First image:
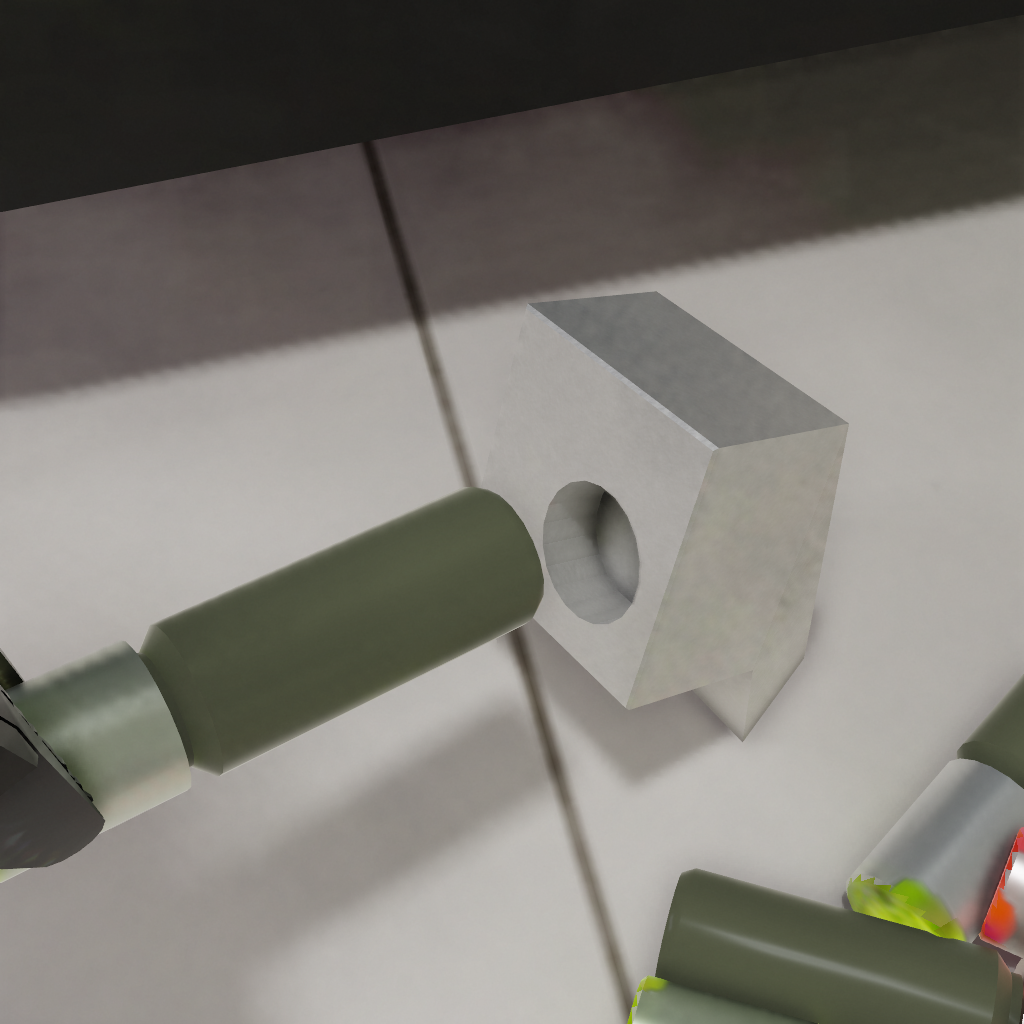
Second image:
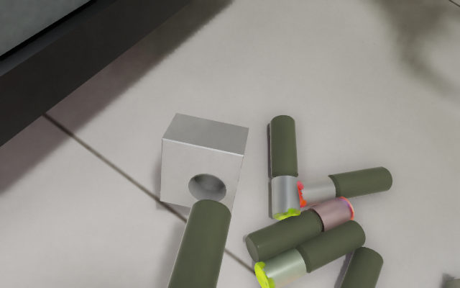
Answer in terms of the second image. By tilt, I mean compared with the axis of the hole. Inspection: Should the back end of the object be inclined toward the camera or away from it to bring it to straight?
The back end should be inclined 16° toward the camera.
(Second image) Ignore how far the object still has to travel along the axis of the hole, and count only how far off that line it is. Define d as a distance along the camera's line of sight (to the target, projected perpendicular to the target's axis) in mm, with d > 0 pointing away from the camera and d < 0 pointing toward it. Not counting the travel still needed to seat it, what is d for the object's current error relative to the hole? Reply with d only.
-10.0
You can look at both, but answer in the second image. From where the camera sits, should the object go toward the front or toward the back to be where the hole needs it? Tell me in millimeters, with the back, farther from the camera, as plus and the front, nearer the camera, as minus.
+10.0 mm
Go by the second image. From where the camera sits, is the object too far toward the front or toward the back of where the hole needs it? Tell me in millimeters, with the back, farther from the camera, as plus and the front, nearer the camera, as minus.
-10.0 mm
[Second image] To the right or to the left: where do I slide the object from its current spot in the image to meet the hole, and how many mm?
To the left, 5.4 mm
